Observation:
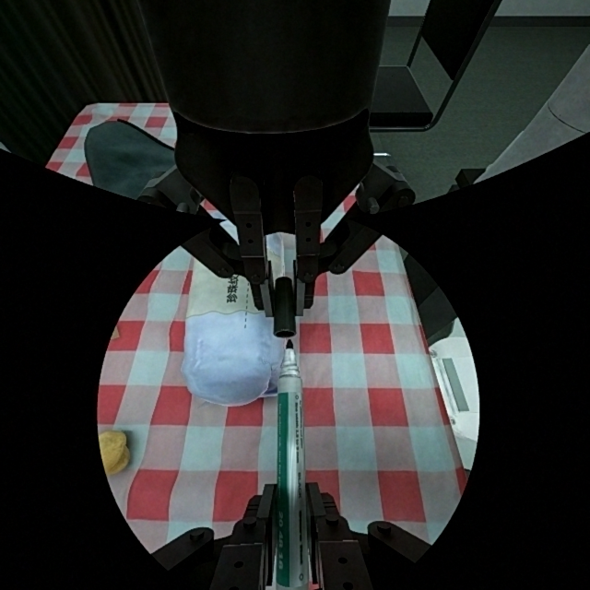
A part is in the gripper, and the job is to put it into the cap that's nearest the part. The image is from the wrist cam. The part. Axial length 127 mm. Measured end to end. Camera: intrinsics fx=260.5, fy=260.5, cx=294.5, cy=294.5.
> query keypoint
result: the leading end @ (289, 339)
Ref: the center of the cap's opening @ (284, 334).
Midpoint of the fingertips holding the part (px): (291, 511)
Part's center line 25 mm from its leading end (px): (290, 376)
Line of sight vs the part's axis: 71 degrees
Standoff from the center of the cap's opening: 3.9 mm
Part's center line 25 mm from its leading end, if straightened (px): (290, 376)
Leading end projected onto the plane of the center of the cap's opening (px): (289, 334)
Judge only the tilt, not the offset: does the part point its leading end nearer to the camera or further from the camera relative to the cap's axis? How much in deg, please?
0 degrees
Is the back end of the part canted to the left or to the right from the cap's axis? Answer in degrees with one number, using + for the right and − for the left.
-1
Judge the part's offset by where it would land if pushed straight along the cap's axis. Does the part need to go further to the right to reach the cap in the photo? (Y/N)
N
